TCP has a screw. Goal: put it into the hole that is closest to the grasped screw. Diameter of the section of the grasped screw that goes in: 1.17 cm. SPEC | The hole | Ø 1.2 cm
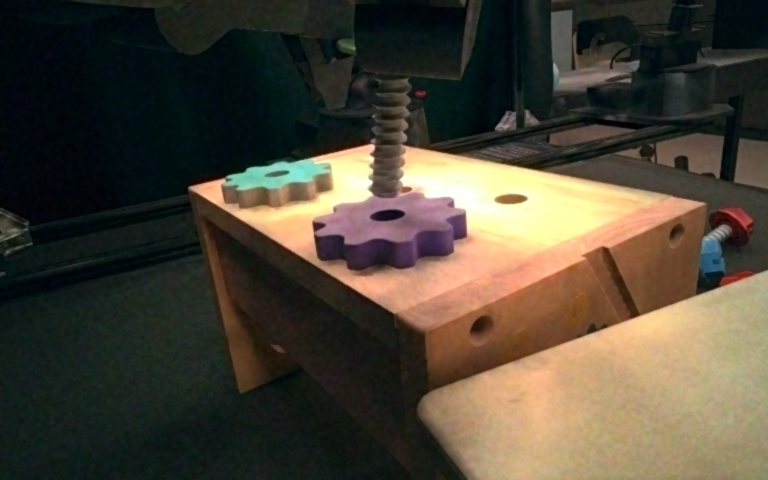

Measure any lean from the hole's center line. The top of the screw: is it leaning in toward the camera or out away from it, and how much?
In toward the camera, 6 degrees
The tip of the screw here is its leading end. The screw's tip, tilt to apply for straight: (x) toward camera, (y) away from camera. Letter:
x
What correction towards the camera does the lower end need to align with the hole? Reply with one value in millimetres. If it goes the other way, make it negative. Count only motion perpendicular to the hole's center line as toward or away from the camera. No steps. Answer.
0
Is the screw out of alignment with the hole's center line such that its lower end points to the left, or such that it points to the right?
left
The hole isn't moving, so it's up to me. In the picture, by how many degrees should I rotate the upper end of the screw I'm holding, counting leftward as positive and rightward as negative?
10°
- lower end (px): (383, 193)
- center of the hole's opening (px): (387, 214)
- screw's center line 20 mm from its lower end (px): (387, 135)
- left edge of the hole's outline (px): (369, 216)
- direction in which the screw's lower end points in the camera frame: [-0.07, 0.89, 0.45]
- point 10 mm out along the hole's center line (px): (384, 186)
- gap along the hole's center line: 8 mm
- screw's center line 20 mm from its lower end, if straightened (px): (377, 134)
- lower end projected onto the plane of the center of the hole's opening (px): (385, 215)
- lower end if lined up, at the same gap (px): (385, 192)
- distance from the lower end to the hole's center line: 1 mm
